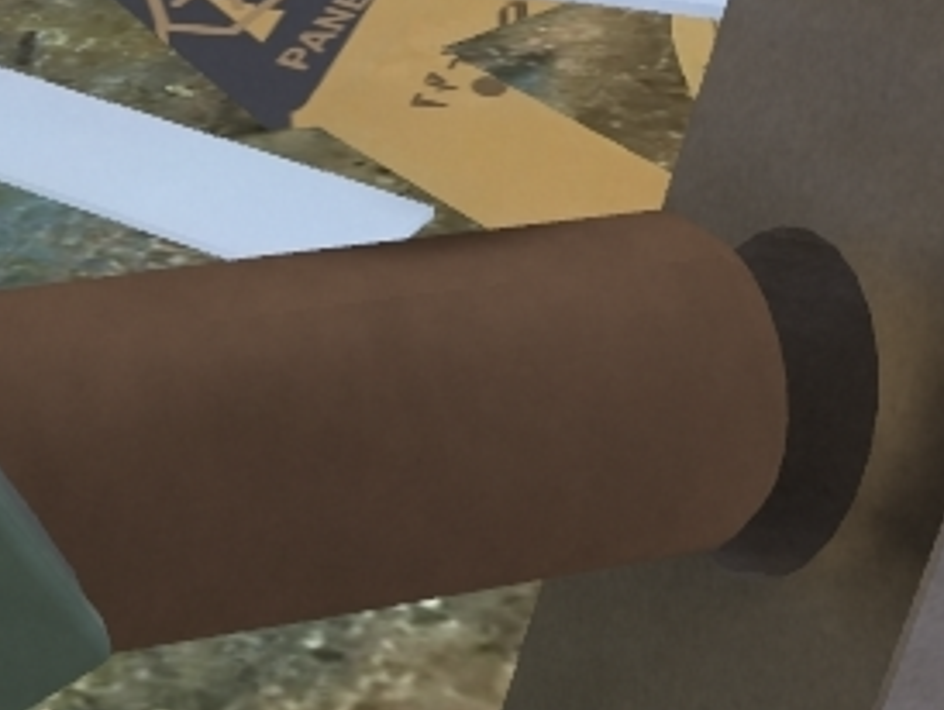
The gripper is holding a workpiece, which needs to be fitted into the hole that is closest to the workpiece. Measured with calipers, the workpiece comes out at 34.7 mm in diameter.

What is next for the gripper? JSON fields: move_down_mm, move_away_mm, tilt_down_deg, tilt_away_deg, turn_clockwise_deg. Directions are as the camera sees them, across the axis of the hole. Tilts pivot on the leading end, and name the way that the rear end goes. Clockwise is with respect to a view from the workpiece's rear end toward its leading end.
{"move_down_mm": 2.0, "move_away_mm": -0.4, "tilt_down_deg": -14, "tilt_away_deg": -3, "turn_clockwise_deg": 0}
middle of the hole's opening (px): (766, 402)
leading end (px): (709, 374)
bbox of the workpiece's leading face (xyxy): [634, 221, 793, 528]
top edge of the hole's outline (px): (788, 225)
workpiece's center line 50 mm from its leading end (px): (246, 443)
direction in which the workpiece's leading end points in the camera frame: [0.94, -0.11, 0.33]
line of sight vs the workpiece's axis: 61 deg
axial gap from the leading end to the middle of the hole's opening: 7.1 mm
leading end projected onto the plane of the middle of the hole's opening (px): (766, 382)
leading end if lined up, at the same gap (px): (708, 394)
